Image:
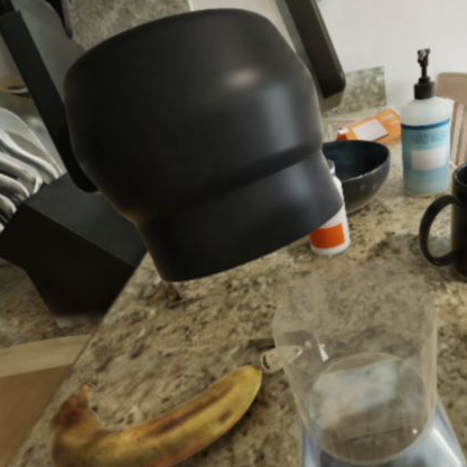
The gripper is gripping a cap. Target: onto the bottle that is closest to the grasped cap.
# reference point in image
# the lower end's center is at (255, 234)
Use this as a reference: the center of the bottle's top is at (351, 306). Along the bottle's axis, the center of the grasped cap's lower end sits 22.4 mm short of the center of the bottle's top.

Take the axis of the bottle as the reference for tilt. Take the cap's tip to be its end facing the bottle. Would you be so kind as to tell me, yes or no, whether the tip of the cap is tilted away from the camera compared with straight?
No
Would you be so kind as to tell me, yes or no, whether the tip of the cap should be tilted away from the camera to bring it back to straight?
Yes
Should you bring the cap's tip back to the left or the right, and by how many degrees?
The left, 8°
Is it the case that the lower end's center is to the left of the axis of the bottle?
Yes
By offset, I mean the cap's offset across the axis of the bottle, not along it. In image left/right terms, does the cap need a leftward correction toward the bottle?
No
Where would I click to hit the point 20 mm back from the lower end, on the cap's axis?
(220, 157)
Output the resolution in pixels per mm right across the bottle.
3.7
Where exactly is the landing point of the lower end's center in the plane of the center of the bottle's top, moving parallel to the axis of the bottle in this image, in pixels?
(276, 300)
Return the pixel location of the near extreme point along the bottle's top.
(376, 369)
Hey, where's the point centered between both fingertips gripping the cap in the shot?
(228, 158)
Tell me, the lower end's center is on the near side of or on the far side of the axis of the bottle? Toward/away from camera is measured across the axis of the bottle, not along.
Far side
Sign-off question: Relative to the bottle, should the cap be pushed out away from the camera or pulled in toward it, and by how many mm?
In toward the camera, 10.5 mm
